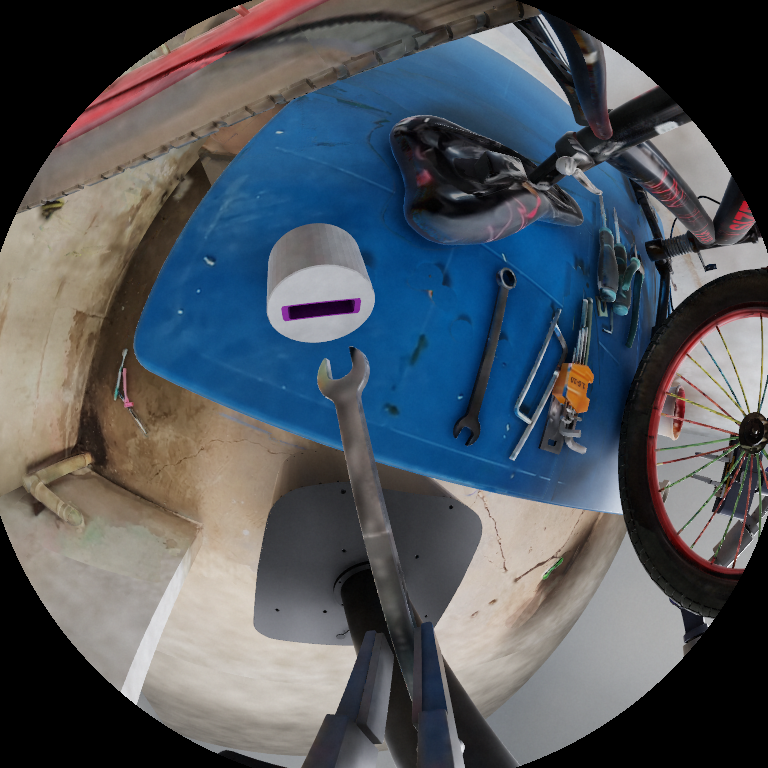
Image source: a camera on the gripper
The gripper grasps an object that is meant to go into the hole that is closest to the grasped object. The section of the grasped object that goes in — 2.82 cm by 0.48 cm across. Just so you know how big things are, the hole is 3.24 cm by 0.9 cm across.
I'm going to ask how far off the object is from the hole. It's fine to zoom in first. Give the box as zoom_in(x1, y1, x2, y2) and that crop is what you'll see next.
zoom_in(140, 240, 490, 590)
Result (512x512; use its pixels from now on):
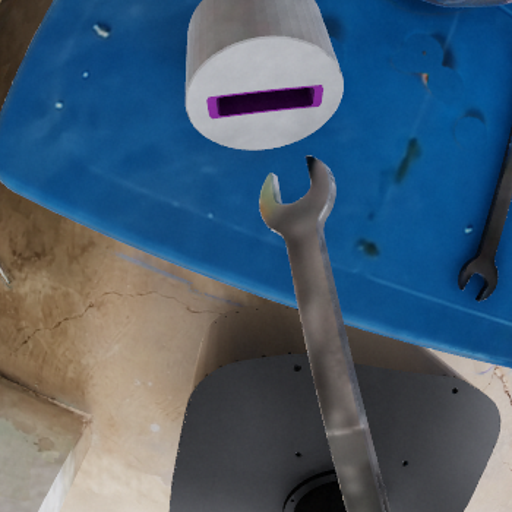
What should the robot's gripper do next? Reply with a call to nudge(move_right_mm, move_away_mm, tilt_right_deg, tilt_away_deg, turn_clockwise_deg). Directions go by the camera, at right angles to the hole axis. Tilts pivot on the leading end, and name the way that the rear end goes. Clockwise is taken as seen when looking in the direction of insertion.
nudge(-4.4, -20.5, 1, -1, 33)
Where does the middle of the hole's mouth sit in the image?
[265, 101]
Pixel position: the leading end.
[290, 165]
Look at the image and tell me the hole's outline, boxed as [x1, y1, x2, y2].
[215, 87, 315, 116]
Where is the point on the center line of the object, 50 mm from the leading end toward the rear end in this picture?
[318, 304]
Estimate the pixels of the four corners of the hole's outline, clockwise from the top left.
[215, 97], [315, 87], [312, 105], [218, 116]
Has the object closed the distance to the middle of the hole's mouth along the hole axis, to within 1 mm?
no
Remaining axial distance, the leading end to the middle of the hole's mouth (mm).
13.2 mm
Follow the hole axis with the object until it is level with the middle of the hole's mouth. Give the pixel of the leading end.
[285, 136]
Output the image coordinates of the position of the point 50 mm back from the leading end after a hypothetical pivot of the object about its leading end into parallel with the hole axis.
[321, 302]
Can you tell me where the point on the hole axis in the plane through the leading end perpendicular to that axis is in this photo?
[270, 131]
